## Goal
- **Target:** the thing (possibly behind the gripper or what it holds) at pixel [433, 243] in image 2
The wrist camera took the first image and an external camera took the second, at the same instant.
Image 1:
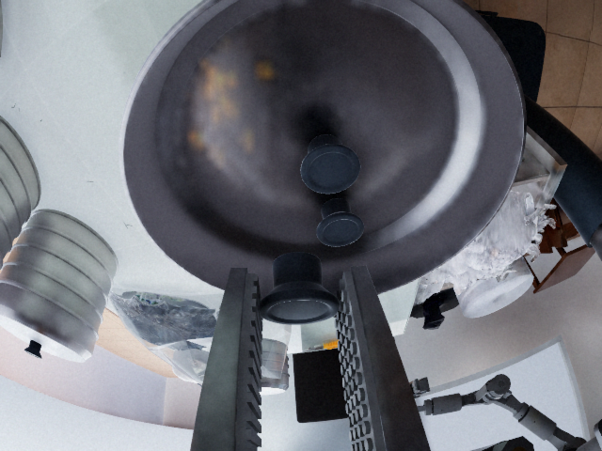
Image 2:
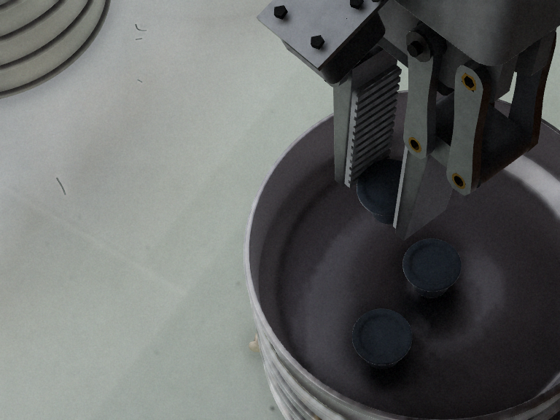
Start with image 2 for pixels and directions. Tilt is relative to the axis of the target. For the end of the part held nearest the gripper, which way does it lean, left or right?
left
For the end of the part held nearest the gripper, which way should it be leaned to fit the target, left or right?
right
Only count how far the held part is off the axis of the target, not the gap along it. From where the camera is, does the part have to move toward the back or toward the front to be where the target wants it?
front
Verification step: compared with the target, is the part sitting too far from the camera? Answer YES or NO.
YES
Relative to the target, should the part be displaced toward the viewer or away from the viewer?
Toward the viewer
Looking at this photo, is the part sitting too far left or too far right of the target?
It's sitting too far left.
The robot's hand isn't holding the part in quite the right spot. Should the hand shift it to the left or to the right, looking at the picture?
It should shift it to the right.
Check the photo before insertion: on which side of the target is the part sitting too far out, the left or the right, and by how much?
The left, 17.9 mm
